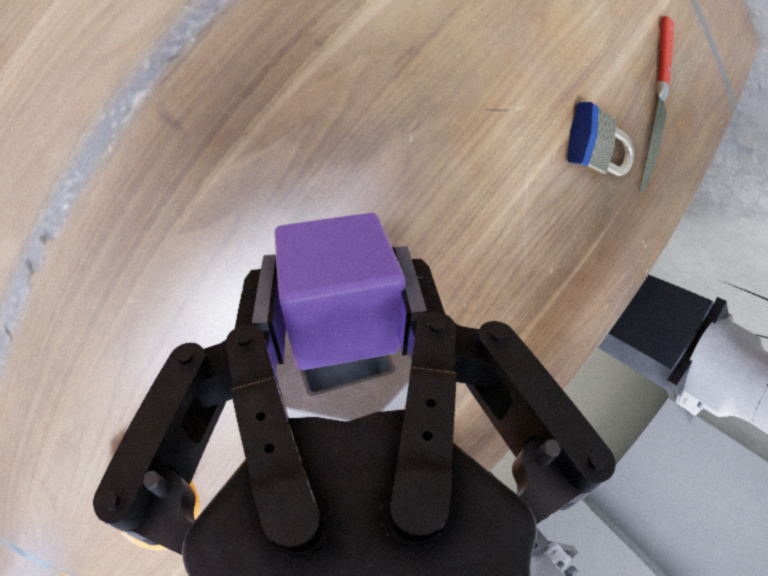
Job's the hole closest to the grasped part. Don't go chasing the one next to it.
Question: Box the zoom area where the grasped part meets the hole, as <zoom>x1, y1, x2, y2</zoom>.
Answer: <zoom>190, 190, 500, 500</zoom>
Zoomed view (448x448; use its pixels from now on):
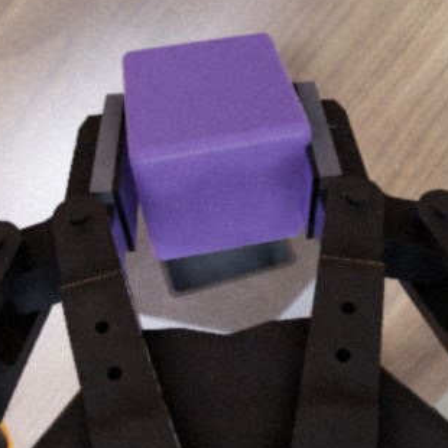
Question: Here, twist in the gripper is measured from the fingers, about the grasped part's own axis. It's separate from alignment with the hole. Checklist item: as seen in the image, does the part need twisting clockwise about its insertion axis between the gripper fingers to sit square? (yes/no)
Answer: Yes
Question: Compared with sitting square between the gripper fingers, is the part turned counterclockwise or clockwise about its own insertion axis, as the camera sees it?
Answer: Counterclockwise
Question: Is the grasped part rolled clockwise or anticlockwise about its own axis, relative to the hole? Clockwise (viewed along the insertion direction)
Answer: Clockwise
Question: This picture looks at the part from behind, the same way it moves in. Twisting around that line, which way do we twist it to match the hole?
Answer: Counterclockwise.
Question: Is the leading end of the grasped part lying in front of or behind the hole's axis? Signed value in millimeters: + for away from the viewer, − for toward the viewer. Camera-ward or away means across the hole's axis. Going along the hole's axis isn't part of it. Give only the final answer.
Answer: -13
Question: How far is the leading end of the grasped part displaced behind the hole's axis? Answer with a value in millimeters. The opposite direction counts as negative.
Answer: -13
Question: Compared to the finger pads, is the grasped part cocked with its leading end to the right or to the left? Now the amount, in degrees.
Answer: 0 deg
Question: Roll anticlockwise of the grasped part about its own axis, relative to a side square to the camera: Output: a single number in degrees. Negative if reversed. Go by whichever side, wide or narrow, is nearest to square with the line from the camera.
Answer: 6
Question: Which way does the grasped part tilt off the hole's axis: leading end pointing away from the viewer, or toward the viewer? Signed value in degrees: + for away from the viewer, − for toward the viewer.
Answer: -3
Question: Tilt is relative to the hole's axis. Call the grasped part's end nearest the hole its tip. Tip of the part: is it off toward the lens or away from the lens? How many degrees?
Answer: Toward the lens, 3°
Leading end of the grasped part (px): (216, 195)
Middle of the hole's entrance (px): (216, 228)
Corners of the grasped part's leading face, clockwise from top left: (142, 157), (267, 137), (302, 237), (156, 264)
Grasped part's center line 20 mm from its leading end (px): (212, 146)
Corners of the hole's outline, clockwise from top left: (147, 197), (253, 170), (292, 260), (174, 293)
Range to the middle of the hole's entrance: 20.5 cm
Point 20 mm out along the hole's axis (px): (214, 194)
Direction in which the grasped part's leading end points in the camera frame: [-0.03, 0.71, 0.70]
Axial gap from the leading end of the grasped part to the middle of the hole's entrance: 37 mm
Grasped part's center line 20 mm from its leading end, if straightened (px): (213, 150)
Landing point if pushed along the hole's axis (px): (221, 259)
